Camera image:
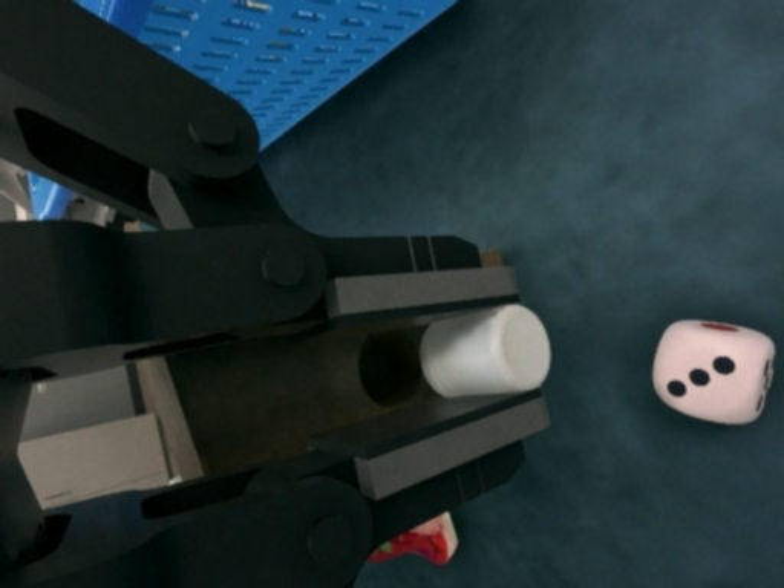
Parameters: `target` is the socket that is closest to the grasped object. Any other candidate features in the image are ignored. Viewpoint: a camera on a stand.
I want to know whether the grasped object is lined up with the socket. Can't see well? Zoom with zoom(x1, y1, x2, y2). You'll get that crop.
zoom(280, 190, 600, 510)
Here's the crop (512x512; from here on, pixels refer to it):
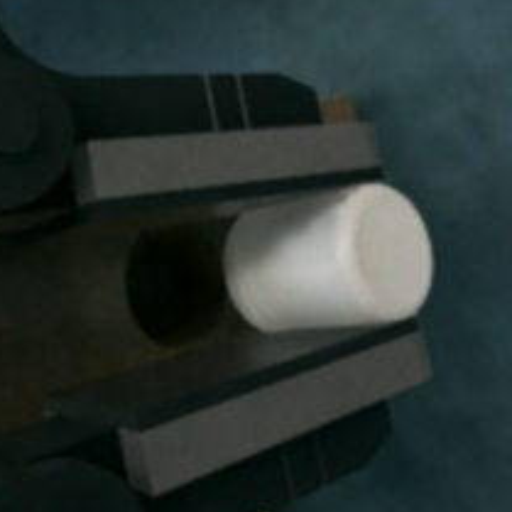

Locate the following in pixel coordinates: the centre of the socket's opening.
[177, 282]

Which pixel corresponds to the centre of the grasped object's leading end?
[273, 267]

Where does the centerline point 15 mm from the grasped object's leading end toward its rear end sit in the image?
[366, 254]

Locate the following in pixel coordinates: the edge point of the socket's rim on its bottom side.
[184, 349]

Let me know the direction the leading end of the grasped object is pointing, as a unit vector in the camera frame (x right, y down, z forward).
[-0.57, 0.21, 0.79]

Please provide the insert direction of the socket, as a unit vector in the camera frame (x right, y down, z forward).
[-0.64, 0.19, 0.75]

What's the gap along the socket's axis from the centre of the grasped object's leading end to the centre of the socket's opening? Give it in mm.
15 mm

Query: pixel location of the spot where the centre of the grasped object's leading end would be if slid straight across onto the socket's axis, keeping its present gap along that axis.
[254, 274]

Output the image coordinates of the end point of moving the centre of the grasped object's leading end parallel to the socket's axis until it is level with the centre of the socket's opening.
[196, 276]

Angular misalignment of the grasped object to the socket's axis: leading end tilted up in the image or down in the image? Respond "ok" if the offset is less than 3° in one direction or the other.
ok

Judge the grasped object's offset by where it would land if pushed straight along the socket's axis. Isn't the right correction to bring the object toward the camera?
Yes

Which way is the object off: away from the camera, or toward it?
away

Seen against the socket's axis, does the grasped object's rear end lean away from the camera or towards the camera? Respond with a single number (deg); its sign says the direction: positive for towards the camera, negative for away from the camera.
5

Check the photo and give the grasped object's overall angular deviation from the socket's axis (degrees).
5°
